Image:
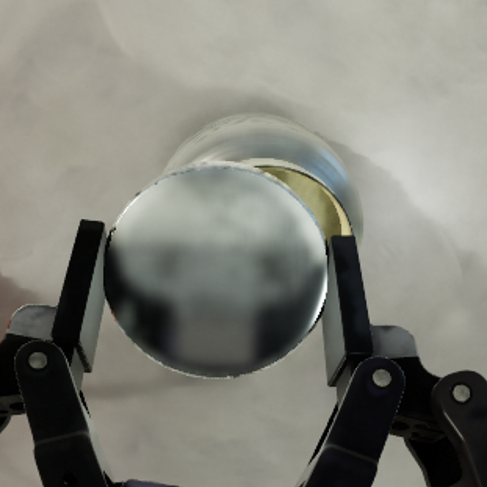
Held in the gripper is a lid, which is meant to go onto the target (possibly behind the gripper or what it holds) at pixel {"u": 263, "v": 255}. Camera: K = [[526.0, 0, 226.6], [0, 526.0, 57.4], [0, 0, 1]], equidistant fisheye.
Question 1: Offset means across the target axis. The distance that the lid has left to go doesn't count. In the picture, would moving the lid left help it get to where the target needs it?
No
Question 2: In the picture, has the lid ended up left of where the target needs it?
Yes
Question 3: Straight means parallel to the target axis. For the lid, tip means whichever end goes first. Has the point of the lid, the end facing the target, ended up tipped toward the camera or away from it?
Away from it
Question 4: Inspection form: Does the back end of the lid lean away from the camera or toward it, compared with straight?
The back end leans 7° toward the camera.
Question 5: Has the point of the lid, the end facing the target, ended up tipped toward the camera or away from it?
Away from it
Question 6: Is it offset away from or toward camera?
Toward
